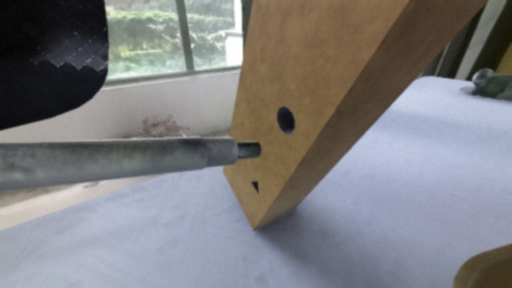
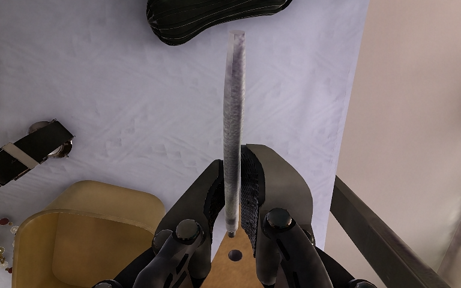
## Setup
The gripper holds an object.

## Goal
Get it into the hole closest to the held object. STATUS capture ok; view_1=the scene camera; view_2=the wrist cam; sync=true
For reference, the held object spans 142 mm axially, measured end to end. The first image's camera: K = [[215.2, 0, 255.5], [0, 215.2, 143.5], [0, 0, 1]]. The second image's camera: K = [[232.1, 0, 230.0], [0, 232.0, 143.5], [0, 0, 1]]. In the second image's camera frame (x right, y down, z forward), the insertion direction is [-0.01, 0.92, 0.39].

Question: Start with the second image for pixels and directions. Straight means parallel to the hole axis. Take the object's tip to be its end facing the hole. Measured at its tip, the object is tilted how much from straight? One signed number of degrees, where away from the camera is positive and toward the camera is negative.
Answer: +17°
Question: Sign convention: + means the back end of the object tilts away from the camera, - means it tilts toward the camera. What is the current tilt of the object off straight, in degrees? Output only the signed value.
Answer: -17
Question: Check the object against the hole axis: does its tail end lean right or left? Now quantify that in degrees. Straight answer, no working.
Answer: right, 1°
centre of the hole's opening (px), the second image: (235,255)
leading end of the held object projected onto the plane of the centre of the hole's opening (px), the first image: (288,138)
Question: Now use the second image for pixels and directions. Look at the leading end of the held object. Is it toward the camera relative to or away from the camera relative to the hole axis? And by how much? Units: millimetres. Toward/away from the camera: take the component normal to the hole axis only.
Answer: away, 6 mm
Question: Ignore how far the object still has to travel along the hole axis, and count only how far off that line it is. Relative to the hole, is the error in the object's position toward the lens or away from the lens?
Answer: Away from the lens
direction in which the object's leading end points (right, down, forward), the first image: [0.80, -0.03, 0.60]
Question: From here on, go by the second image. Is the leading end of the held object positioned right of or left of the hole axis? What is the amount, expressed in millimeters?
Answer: left, 3 mm
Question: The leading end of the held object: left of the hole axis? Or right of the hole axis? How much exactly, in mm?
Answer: left, 3 mm
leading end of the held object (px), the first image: (256,149)
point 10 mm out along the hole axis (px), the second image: (235,245)
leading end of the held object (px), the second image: (231,234)
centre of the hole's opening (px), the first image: (285,120)
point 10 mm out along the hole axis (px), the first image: (263,126)
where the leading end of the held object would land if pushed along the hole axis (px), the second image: (231,248)
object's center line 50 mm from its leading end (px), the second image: (232,192)
